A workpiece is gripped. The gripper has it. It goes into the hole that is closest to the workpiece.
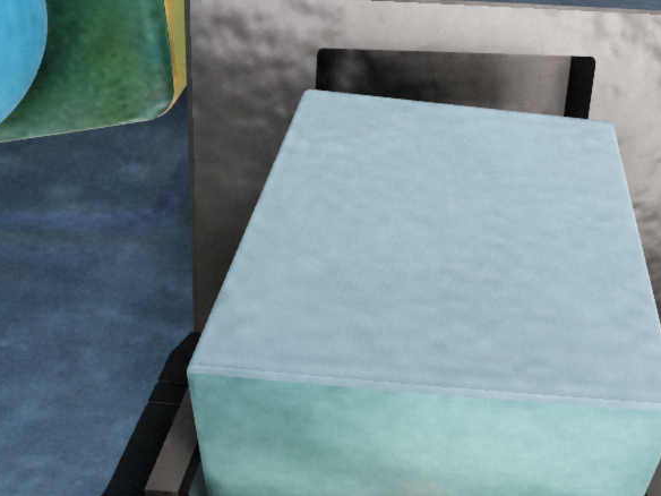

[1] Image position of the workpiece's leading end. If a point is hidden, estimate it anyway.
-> [445, 218]
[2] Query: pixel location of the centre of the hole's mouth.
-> [451, 184]
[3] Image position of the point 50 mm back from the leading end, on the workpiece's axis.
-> [427, 404]
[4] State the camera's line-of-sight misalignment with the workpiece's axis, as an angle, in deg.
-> 44°
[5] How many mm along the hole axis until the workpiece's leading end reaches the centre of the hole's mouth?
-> 20.0 mm
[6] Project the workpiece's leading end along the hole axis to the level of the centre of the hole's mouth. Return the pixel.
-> [434, 182]
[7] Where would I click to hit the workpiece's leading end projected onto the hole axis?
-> [464, 220]
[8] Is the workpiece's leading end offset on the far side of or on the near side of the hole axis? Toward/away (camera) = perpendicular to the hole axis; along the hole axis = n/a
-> near side
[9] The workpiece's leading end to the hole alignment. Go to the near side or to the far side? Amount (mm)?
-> far side, 2.3 mm
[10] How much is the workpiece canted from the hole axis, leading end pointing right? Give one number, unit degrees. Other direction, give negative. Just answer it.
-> 16
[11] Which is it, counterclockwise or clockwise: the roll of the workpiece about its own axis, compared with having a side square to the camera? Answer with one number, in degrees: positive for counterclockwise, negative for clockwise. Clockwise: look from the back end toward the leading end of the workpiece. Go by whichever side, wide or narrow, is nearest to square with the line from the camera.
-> -1
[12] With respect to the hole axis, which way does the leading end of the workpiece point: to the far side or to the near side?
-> near side
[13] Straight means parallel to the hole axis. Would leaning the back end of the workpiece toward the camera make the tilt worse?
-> No
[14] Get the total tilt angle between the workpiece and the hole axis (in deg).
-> 19°
